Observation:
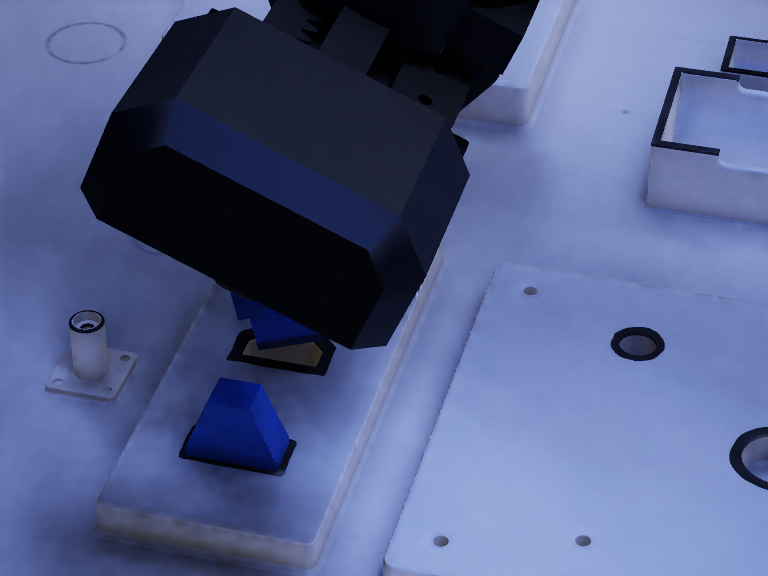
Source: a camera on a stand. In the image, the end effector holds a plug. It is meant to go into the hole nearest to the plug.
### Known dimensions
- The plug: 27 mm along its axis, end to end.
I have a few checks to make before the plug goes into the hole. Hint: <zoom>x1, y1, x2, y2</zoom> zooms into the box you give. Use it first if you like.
<zoom>200, 260, 390, 450</zoom>
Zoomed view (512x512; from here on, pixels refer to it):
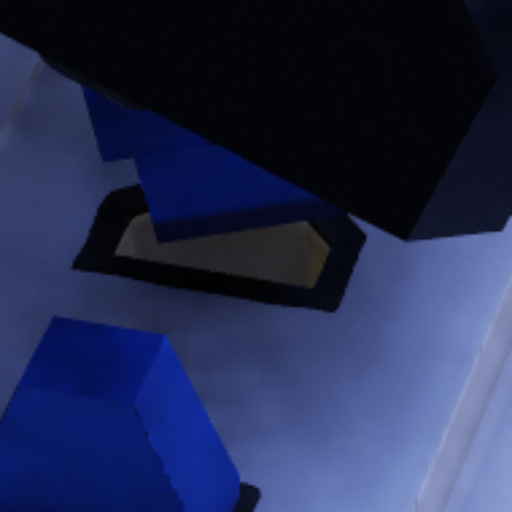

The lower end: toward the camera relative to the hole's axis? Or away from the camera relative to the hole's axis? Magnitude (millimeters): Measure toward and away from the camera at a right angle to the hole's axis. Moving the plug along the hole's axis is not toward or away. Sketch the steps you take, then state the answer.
Lower end at (255, 203), hole at (229, 238)
Gap along the axis ≈ 5.2 mm
Pushed straight in, it lands at (256, 250)
Its miss has a component of 12.4 px toward the camera
Scale that way ≈ 7.21 px/mm
Offset = 12.4 / 7.21 = 1.7 mm
Answer: toward, 1.7 mm

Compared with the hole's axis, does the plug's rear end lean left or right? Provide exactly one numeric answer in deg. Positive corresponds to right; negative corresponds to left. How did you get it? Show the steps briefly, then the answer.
Lower end at (255, 203)
10 mm back along its center line: (228, 109)
If it were straight, that would be at (252, 112)
The difference has a component of 23.1 px left
At about 11.68 px/mm, that's 23.1 / 11.68 = 2.0 mm
Its rear end leans asin(2.0 / 10) = 12° that way, so its lower end points right
Answer: -12

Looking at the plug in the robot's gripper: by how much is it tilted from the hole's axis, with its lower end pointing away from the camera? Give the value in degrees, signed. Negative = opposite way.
-5

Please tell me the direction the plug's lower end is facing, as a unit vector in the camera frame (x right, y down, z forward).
[0.20, 0.82, 0.53]

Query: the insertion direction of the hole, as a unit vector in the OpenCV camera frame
[0.00, 0.79, 0.61]

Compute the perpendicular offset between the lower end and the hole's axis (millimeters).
2.9 mm
